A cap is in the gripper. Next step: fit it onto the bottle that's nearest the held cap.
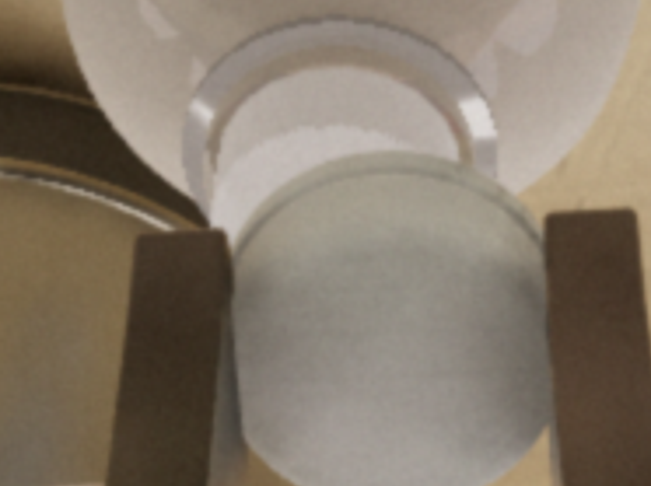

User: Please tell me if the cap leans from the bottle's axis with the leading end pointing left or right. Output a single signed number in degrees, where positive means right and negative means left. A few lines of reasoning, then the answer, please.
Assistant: Leading end at [391, 302]
10 mm back along its center line: [391, 367]
If it were straight, that would be at [389, 383]
The difference has a component of 0.9 px right
At about 12.71 px/mm, that's 0.9 / 12.71 = 0.1 mm
Its rear end leans asin(0.1 / 10) = 1° that way, so its leading end points left
So: -1
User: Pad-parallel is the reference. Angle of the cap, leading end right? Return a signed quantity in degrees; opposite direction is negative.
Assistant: 0
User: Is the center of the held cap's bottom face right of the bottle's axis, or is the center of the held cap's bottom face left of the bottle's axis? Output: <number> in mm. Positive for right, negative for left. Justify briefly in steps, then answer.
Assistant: Leading end at [391, 302], bottle at [335, 229]
Gap along the axis ≈ 13.7 mm
Pushed straight on, it lands at [394, 202]
Its miss has a component of 57.5 px right
Scale that way ≈ 11.41 px/mm
Offset = 57.5 / 11.41 = 5.0 mm
So: 5.0
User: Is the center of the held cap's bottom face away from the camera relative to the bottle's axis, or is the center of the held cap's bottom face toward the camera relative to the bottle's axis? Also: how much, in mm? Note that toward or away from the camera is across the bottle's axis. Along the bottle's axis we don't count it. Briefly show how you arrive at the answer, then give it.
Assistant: Leading end at [391, 302], bottle at [335, 229]
Gap along the axis ≈ 13.7 mm
Pushed straight on, it lands at [394, 202]
Its miss has a component of 30.0 px toward the camera
Scale that way ≈ 9.09 px/mm
Offset = 30.0 / 9.09 = 3.3 mm
So: Toward, 3.3 mm
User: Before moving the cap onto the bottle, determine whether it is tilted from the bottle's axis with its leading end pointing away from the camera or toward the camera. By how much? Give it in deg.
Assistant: Away, 9 degrees
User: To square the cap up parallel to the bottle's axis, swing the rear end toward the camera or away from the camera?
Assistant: Away
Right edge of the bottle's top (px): [462, 235]
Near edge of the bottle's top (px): [338, 125]
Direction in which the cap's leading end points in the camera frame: [0.02, -0.54, 0.84]
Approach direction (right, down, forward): [0.03, -0.66, 0.75]
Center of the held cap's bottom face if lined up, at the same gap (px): [329, 330]
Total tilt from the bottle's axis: 9 degrees
